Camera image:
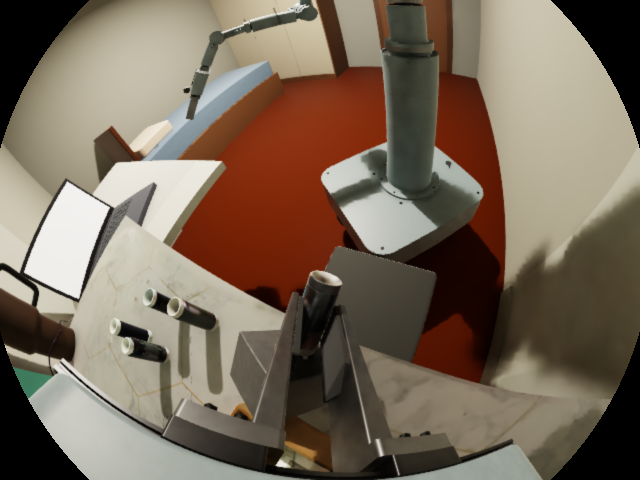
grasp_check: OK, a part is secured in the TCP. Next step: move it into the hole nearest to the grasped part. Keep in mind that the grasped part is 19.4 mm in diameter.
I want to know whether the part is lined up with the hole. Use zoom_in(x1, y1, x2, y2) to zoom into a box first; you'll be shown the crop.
zoom_in(220, 230, 350, 360)
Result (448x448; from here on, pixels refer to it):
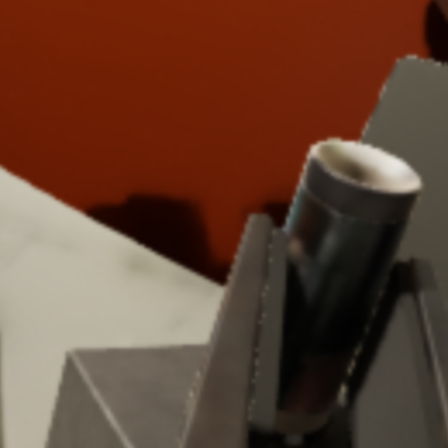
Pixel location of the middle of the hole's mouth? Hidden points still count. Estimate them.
(276, 406)
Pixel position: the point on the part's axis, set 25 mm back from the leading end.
(319, 297)
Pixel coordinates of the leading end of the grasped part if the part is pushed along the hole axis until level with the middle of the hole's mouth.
(277, 408)
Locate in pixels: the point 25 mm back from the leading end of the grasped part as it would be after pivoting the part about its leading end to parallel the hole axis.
(323, 292)
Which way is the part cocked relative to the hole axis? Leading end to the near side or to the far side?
far side
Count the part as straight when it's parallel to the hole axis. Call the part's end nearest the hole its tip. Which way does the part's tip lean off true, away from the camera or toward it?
Away
